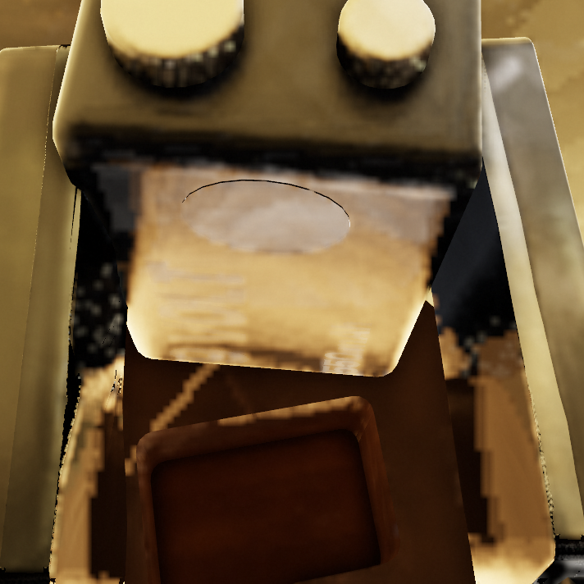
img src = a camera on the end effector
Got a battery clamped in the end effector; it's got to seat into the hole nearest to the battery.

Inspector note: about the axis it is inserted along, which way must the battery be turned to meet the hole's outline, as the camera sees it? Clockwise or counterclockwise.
counterclockwise

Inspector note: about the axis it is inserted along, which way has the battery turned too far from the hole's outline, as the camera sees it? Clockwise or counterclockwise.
clockwise

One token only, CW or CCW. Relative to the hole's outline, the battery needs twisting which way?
CCW

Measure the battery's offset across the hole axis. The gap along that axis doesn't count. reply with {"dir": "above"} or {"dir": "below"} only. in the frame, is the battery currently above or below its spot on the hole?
{"dir": "above"}

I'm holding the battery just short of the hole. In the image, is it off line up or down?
up

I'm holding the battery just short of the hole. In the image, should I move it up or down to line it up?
down

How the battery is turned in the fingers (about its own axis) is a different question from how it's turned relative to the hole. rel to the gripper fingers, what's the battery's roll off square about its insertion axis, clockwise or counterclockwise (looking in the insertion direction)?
clockwise

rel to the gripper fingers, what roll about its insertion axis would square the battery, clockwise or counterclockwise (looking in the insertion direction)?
counterclockwise
